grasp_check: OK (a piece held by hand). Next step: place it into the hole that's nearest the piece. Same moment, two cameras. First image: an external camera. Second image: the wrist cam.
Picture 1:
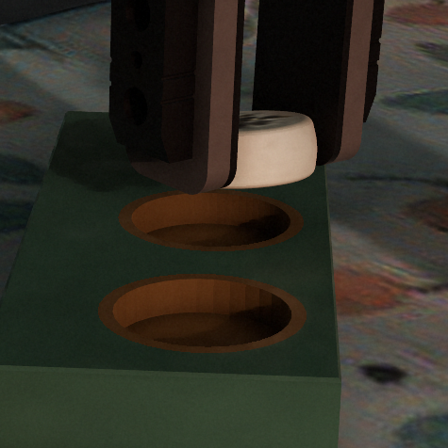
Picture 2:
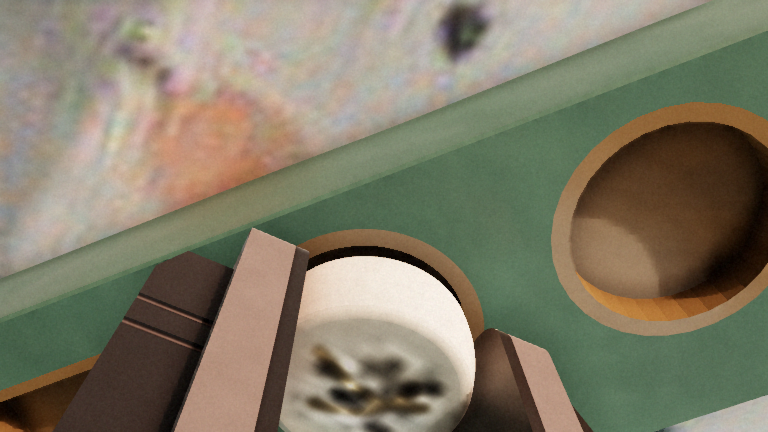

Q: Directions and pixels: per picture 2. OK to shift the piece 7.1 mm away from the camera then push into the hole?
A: No. Swing the piece's tail end 5° right and 7° toward the camera, pivoting on its leading end. Then make that move, and slide it straight in.
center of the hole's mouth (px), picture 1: [211, 218]
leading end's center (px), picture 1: [248, 176]
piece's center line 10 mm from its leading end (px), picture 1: [245, 121]
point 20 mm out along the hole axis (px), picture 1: [214, 112]
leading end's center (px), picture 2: [369, 332]
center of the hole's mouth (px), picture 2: [363, 339]
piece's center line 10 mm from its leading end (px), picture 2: [363, 393]
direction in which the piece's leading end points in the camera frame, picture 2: [0.04, -0.52, 0.85]
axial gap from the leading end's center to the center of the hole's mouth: 9.3 mm
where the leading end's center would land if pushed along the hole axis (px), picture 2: [367, 294]
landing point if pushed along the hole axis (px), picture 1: [246, 226]
